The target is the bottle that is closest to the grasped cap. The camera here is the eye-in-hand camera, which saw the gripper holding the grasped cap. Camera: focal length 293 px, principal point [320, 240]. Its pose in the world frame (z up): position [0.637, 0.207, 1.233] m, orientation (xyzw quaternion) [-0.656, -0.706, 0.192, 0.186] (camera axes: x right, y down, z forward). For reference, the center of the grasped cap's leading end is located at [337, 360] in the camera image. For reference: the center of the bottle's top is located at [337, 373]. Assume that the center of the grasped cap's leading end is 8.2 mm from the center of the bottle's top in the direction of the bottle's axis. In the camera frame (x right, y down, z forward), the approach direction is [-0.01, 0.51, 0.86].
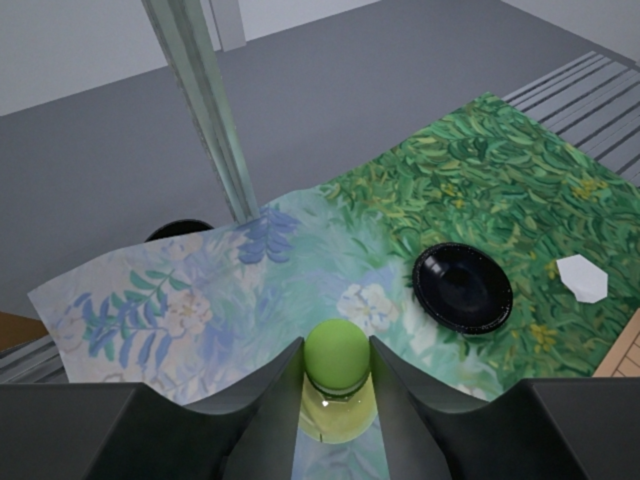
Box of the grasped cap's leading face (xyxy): [304, 325, 371, 398]
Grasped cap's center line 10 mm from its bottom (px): [337, 356]
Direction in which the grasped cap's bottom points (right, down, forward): [0.07, 0.53, 0.85]
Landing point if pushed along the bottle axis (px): [336, 362]
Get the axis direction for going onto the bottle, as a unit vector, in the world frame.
[0.00, 0.00, -1.00]
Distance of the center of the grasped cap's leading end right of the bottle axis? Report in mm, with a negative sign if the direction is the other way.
-0.5
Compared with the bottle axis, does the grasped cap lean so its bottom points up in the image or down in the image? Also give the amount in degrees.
0.9° down
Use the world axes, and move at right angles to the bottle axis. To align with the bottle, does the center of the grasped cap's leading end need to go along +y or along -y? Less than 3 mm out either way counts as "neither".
neither
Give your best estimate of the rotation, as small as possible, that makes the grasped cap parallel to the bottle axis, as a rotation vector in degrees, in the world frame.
[-4, 1, 0]
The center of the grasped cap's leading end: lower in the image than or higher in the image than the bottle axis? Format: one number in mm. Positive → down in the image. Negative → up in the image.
-4.9
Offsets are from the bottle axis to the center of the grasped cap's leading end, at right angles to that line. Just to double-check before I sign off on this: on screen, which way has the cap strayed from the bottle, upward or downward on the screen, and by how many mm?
Upward, 4.9 mm
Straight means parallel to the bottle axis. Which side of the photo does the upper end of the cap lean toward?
The left.
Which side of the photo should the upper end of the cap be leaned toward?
The right.
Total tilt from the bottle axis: 4.5°
